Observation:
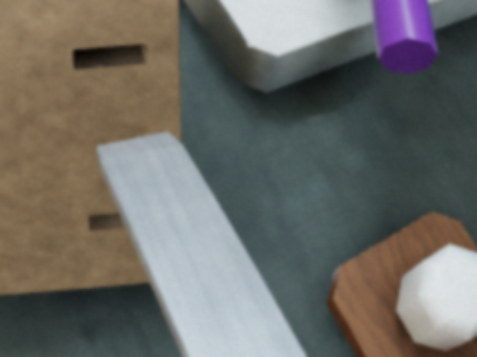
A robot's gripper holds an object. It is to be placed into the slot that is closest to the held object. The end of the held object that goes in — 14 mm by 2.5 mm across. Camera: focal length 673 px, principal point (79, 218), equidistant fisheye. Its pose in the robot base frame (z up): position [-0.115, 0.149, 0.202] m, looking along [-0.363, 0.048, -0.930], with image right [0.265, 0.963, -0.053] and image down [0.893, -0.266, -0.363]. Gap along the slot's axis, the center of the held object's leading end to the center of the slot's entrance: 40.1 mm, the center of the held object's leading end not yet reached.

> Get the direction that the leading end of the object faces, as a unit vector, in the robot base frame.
[-0.92, -0.03, -0.40]
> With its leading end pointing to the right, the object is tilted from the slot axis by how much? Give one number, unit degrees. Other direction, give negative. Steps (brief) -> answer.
Leading end at (132, 140)
30 mm back along its center line: (201, 270)
If it were straight, that would be at (154, 256)
The difference has a component of 44.1 px to the right
At about 7.52 px/mm, that's 44.1 / 7.52 = 5.9 mm
Its tail end leans asin(5.9 / 30) = 11° that way, so its leading end points to the left
Answer: -11
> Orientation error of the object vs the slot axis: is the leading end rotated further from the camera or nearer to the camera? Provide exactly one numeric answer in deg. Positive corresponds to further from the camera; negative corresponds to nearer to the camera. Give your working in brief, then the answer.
If it were straight, the object would be seen about 31° from end-on
It's seen about 41° from end-on
Its tail end leans 41 - 31 = 10° further from the camera, so its leading end points nearer to the camera
Answer: -10
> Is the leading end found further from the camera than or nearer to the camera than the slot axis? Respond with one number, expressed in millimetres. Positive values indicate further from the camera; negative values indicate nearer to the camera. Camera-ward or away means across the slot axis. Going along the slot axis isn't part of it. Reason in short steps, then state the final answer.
Leading end at (132, 140), slot at (110, 56)
Gap along the axis ≈ 40.1 mm
Pushed straight in, it lands at (114, 48)
Its miss has a component of 7.4 px nearer to the camera
Scale that way ≈ 4.18 px/mm
Offset = 7.4 / 4.18 = 1.8 mm
Answer: -1.8
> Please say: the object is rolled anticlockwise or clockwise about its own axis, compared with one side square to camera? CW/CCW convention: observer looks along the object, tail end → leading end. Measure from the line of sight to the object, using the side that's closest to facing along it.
Clockwise
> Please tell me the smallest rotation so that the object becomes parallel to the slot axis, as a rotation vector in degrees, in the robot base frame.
[5, -9, -10]
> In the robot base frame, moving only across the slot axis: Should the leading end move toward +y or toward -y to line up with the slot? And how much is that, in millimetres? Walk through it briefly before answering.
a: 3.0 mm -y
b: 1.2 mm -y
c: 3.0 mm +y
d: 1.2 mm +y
Move to the right ≈ -1.2 mm, along [0.14, 0.99, 0.10]
Move further from the camera ≈ 1.8 mm, along [0.54, 0.01, -0.84]
y: -1.2 × 0.99 + 1.8 × 0.01 = -1.2 mm
Answer: b
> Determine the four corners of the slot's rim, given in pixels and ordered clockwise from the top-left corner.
(72, 49), (146, 43), (147, 63), (74, 69)
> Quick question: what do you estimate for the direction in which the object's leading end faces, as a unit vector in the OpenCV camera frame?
[-0.25, -0.67, 0.70]
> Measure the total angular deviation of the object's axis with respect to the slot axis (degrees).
15
